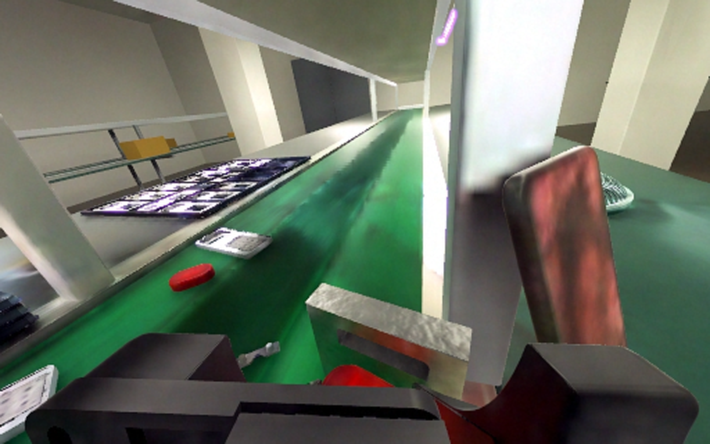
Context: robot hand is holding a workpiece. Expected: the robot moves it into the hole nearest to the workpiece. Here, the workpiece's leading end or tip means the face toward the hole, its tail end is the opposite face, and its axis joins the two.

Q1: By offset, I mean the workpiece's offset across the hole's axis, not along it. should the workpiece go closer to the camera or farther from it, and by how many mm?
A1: closer to the camera, 12.2 mm

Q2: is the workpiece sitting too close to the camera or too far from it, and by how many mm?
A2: too far from the camera, 12.2 mm

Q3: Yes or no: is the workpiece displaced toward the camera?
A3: No

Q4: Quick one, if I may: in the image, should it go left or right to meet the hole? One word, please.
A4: left

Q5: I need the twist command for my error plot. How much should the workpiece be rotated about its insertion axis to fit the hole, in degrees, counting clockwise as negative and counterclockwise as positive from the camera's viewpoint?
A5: 7.9°

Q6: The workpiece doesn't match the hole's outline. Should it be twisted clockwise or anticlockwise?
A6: anticlockwise
